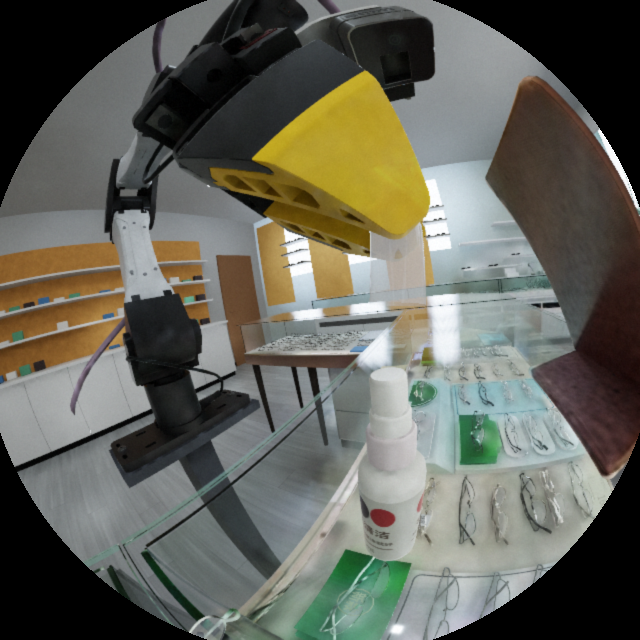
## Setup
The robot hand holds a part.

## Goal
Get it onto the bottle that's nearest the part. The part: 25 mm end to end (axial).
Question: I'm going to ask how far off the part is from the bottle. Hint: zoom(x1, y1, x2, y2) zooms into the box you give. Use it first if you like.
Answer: zoom(300, 180, 530, 410)
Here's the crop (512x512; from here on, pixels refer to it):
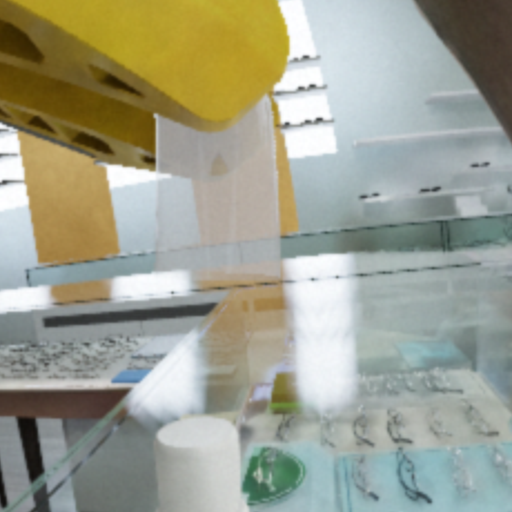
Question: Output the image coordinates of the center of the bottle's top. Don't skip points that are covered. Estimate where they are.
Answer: (195, 431)
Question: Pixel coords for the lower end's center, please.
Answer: (217, 277)
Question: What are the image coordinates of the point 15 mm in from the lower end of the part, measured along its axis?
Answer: (216, 163)
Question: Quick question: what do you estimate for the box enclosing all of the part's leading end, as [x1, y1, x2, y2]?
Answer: [154, 272, 280, 281]
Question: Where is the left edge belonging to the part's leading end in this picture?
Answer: (154, 276)
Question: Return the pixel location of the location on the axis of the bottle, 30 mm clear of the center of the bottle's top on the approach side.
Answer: (171, 225)
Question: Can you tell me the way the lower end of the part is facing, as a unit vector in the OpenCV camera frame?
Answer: [-0.03, 1.00, 0.01]
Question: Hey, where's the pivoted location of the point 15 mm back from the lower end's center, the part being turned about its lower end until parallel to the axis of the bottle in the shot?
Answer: (200, 161)
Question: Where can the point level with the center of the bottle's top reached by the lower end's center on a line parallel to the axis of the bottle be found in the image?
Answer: (232, 441)
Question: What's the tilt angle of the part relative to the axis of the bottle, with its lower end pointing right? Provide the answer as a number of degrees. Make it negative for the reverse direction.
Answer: -8
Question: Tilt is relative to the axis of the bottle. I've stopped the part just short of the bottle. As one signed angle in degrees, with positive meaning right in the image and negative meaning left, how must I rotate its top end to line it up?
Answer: -8°
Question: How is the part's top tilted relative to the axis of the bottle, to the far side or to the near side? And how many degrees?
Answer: far side, 10°
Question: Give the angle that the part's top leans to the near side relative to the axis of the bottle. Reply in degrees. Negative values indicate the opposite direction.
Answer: -10
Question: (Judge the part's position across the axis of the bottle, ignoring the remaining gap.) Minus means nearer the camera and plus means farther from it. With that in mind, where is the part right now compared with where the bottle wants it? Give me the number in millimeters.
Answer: -5.0 mm
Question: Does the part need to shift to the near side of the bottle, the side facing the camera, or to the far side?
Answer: far
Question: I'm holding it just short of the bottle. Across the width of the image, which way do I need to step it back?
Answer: To the left.
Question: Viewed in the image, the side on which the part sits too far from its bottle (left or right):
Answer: Right
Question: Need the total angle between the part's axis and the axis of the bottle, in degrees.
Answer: 13°
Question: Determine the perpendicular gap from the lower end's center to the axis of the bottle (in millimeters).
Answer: 7.2 mm
